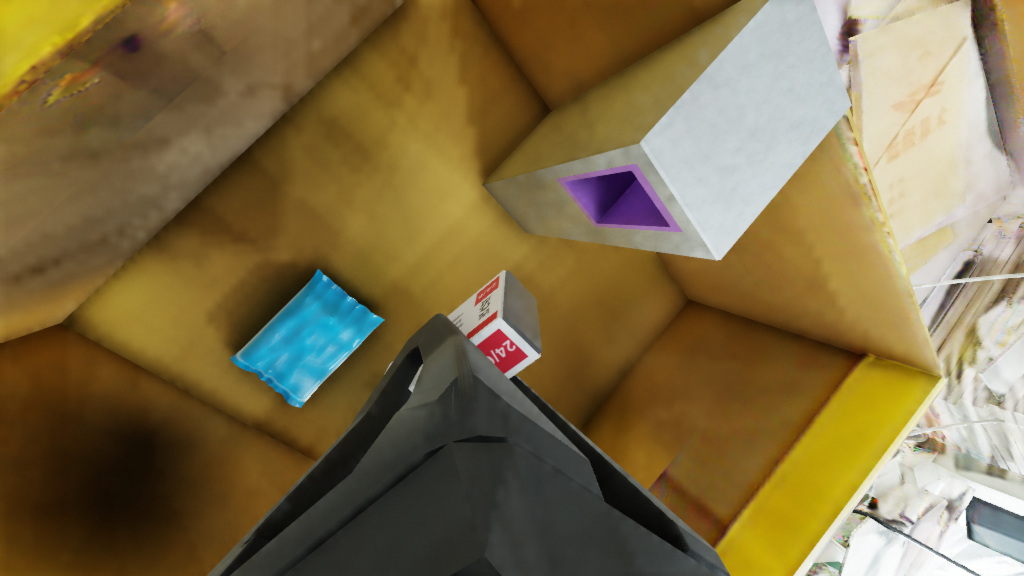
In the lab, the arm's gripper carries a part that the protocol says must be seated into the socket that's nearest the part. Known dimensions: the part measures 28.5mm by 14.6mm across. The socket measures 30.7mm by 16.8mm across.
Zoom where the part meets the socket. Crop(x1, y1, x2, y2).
crop(340, 100, 760, 520)
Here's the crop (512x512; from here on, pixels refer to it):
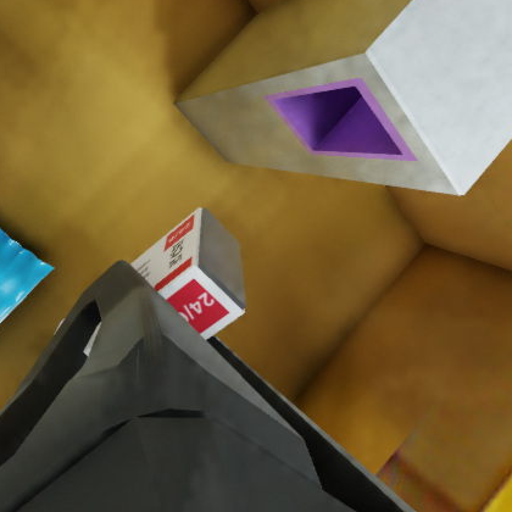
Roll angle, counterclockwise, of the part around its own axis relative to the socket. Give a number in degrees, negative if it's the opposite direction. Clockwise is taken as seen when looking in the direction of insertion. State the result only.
4
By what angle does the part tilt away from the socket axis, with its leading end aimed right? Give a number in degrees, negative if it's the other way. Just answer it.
10
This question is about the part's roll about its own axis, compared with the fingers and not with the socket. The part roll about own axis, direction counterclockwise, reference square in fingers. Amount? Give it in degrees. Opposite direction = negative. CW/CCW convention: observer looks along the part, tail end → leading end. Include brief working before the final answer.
Across its leading end, its midline runs from [201, 228] to [244, 272]
Square in the fingers, that would run from [201, 231] to [244, 270]
So it's rolled about 8° counterclockwise
So: 8
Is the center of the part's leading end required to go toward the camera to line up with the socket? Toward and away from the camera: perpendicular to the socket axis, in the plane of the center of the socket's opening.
Yes
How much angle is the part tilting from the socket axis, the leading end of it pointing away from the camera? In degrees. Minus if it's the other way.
-22
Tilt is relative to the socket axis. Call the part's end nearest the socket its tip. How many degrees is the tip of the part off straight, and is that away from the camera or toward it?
22°, toward the camera
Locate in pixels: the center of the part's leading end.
[223, 251]
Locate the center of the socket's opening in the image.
[330, 124]
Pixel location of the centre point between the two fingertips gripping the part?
[131, 297]
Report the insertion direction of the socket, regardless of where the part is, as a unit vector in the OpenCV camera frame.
[0.67, -0.74, 0.09]
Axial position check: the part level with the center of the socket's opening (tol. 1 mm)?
No
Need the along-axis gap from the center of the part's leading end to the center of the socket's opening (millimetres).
34.8
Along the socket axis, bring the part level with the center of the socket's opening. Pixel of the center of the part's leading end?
[325, 137]
